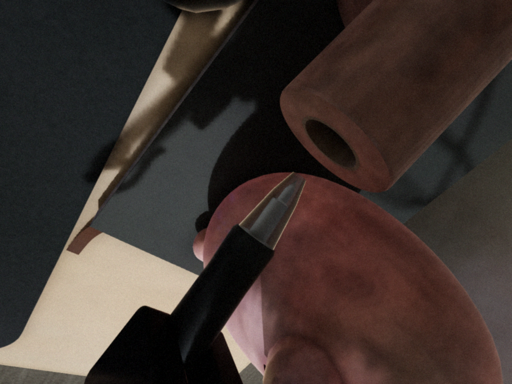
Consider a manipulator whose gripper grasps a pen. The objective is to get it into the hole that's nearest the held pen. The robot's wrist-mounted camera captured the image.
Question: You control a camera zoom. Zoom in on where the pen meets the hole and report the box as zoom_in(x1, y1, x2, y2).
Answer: zoom_in(140, 40, 430, 330)
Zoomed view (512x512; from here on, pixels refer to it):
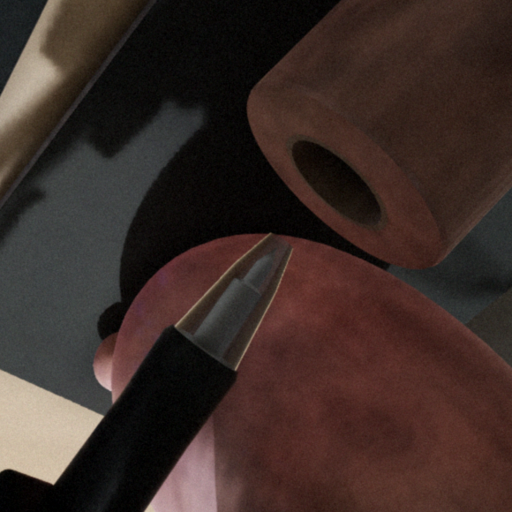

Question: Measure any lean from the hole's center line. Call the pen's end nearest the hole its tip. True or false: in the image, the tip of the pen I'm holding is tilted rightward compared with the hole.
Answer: False

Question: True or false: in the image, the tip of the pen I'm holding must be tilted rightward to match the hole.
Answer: True

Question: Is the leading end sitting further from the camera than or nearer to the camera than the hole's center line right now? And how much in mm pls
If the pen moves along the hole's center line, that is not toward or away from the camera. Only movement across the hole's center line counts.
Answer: nearer, 1.8 mm
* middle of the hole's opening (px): (334, 184)
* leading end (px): (281, 240)
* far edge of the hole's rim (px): (321, 197)
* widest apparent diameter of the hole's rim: 116 px
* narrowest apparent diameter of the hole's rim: 42 px
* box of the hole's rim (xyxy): [291, 140, 381, 225]
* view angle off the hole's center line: 70°

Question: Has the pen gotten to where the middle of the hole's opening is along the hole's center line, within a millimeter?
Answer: no
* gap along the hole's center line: 11.0 mm
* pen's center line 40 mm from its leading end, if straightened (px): (60, 467)
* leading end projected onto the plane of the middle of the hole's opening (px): (339, 181)
